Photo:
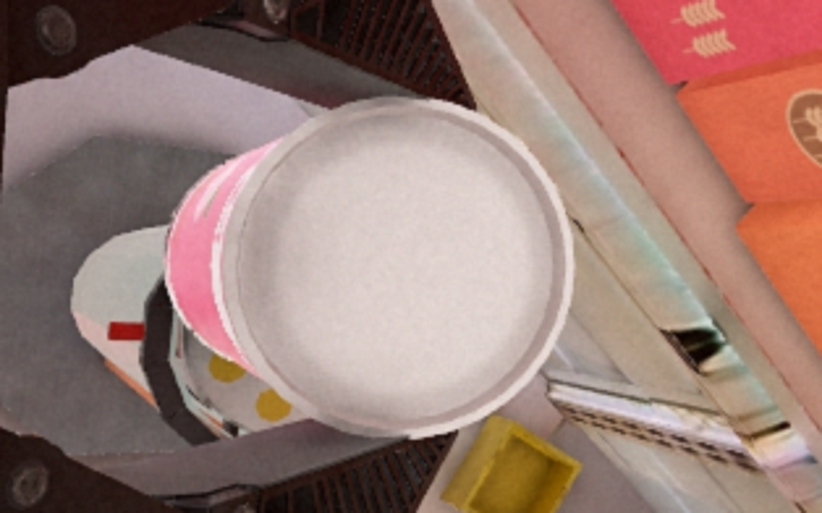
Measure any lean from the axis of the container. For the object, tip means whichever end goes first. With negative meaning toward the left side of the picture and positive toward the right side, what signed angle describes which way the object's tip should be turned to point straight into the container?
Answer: -2.9°
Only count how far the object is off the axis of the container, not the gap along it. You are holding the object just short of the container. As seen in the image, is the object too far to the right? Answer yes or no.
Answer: No
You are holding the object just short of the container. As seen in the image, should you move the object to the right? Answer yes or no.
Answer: Yes
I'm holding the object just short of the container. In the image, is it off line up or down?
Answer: up
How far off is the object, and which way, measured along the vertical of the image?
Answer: 21.7 mm toward the top
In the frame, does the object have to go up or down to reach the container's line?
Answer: It has to go down in the frame.
